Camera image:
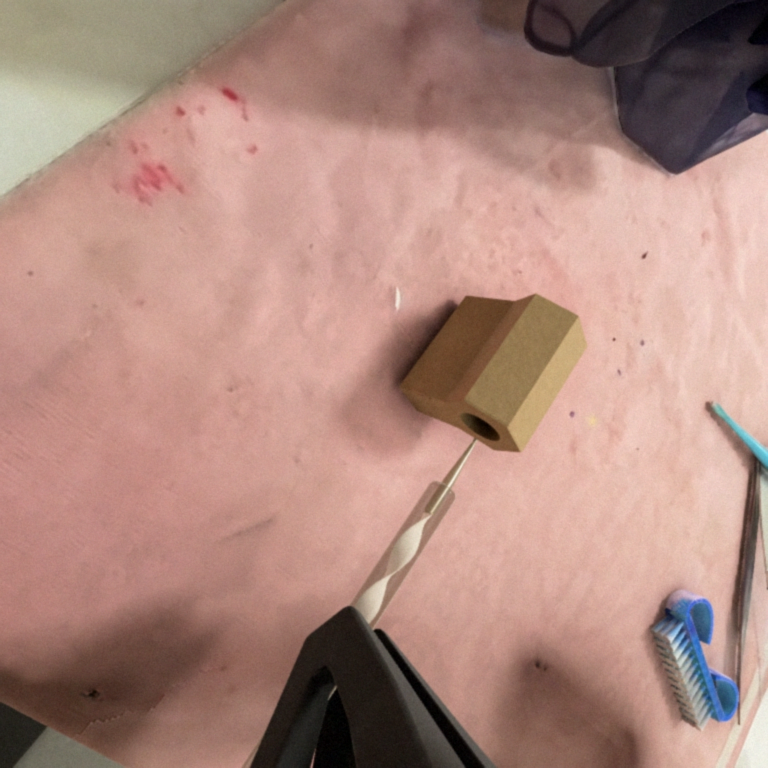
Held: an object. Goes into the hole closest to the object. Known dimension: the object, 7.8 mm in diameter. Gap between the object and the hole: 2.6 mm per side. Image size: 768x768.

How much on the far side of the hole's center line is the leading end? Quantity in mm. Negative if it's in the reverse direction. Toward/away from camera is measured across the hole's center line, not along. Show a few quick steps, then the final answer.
Leading end at (476, 438), hole at (479, 427)
Gap along the axis ≈ 4.9 mm
Pushed straight in, it lands at (486, 424)
Its miss has a component of 5.8 px to the near side
Scale that way ≈ 1.17 px/mm
Offset = 5.8 / 1.17 = 5.0 mm
So: -5.0
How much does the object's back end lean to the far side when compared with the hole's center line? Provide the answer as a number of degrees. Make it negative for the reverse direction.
-4
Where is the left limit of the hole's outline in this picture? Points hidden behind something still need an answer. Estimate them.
(460, 414)
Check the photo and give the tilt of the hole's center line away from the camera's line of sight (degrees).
71 degrees
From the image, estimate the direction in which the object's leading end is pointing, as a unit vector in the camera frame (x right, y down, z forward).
[0.57, -0.74, 0.36]
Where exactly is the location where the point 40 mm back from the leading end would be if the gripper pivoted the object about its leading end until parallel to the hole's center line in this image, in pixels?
(393, 565)
